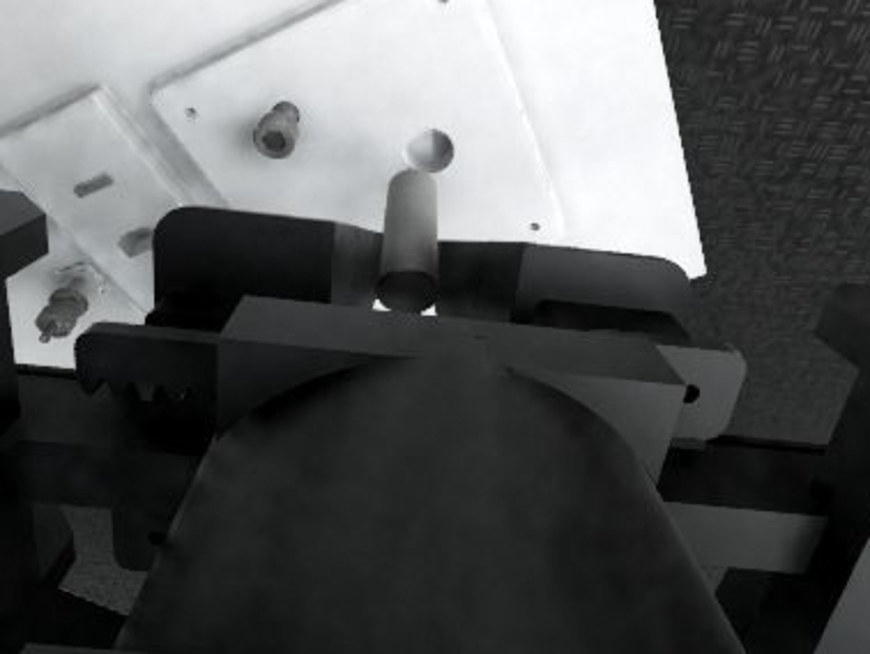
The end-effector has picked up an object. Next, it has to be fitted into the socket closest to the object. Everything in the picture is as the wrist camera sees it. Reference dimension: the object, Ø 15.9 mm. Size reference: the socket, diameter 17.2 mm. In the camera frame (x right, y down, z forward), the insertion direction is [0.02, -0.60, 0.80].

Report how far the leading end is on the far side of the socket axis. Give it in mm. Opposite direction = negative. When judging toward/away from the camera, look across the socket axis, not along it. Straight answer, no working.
3.5

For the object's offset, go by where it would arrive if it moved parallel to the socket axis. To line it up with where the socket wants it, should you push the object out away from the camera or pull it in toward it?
Pull in

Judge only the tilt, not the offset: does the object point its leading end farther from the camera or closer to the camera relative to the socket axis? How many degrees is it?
0°

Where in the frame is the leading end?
(412, 189)

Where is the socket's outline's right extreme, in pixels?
(453, 152)

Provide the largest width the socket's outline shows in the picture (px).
50 px

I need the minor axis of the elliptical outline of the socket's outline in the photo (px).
44 px

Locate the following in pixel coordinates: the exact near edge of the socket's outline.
(428, 129)

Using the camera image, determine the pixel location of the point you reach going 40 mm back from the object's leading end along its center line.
(408, 270)

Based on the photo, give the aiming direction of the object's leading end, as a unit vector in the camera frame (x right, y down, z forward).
[0.04, -0.60, 0.80]

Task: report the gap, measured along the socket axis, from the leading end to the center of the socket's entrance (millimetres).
18.5 mm

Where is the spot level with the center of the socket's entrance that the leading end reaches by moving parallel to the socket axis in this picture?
(413, 161)

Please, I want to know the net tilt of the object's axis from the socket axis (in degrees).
1°
